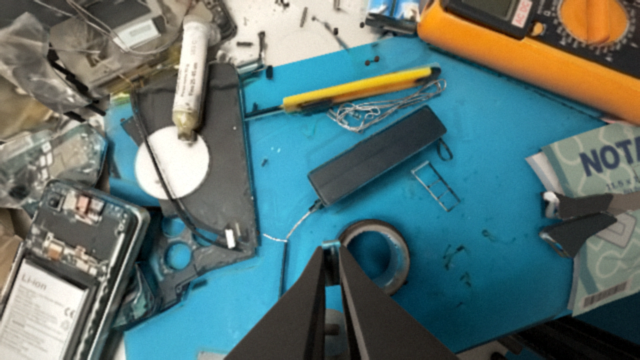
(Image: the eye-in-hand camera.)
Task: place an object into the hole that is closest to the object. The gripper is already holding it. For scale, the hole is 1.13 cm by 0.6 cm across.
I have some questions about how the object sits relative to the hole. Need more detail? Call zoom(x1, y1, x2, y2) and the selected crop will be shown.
zoom(250, 190, 410, 350)
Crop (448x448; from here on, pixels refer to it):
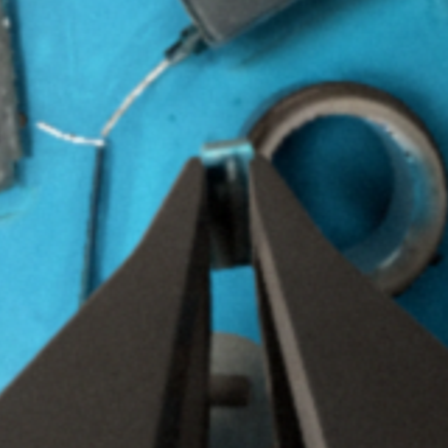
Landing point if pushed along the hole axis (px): (231, 318)
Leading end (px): (232, 261)
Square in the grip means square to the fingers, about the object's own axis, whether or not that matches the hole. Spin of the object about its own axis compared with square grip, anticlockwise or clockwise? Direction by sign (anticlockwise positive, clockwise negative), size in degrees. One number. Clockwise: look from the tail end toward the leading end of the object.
7.4
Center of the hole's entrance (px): (218, 390)
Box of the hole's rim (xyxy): [185, 374, 251, 407]
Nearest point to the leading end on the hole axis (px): (219, 326)
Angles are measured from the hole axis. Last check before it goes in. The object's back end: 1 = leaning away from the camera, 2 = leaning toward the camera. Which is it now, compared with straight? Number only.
2
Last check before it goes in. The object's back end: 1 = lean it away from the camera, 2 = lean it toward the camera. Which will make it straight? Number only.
1
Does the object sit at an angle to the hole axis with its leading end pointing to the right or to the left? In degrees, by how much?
3.2 degrees right
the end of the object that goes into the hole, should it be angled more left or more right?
left
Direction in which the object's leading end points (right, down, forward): [0.06, 0.91, 0.41]
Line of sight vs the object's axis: 39.2 degrees
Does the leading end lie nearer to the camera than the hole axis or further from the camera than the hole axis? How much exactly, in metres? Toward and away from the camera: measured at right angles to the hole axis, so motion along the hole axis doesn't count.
0.0160 m further
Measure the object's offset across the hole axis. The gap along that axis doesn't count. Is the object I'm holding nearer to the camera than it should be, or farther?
It's farther than it should be.
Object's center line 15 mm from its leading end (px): (229, 205)
